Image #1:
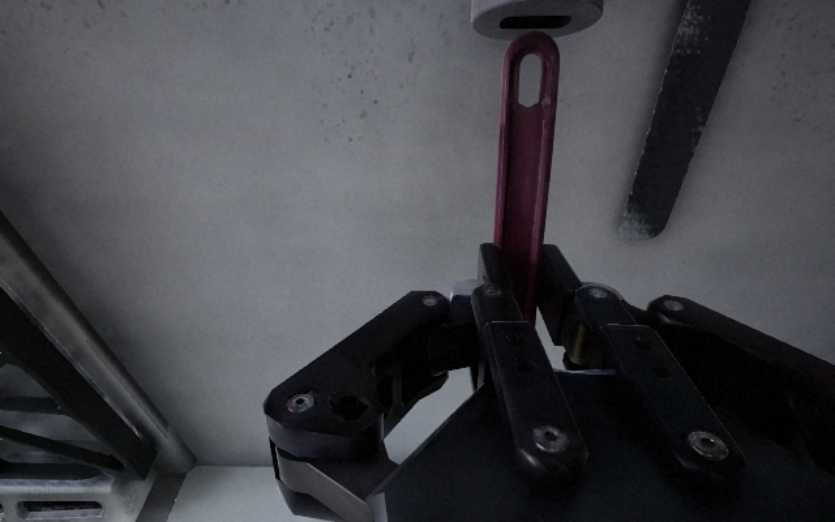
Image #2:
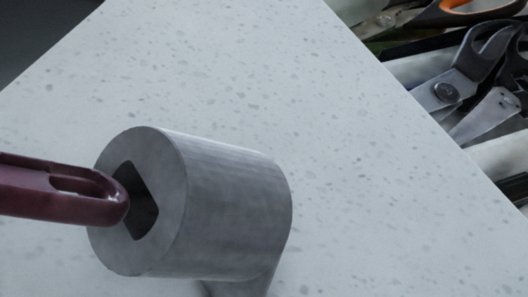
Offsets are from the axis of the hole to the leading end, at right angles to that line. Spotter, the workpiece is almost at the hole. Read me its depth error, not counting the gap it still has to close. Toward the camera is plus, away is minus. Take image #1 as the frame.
-1.6 mm
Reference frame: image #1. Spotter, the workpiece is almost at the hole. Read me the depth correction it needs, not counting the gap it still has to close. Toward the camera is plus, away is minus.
+1.6 mm
